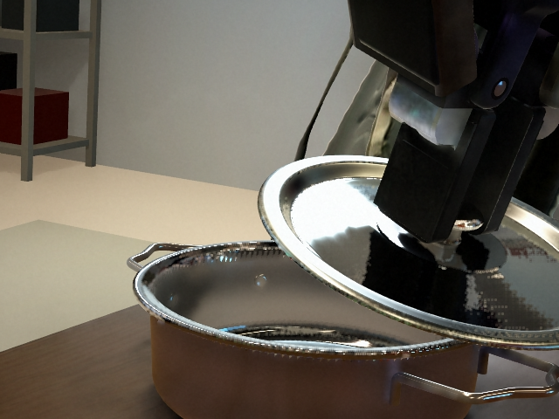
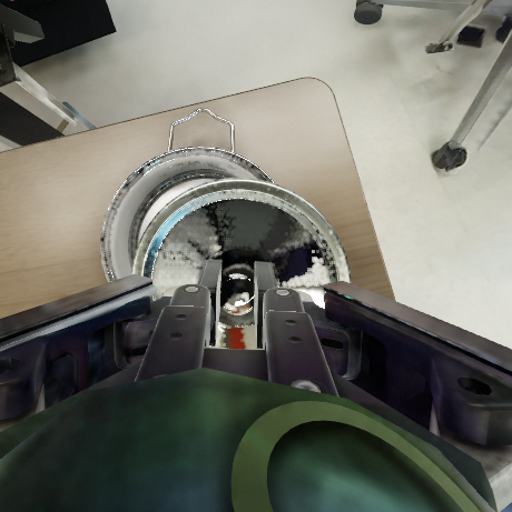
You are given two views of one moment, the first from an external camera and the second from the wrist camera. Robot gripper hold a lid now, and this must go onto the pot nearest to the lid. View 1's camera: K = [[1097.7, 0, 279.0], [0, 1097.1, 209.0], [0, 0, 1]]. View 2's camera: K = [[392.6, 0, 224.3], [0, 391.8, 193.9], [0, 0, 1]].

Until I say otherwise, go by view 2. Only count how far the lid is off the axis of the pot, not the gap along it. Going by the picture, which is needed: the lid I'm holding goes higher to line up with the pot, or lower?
higher
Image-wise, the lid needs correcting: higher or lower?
Higher
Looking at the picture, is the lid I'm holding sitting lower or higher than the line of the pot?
lower
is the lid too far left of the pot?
no
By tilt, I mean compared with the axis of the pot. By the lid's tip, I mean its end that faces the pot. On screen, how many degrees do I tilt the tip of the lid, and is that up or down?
16°, down
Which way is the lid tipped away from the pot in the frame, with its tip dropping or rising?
rising
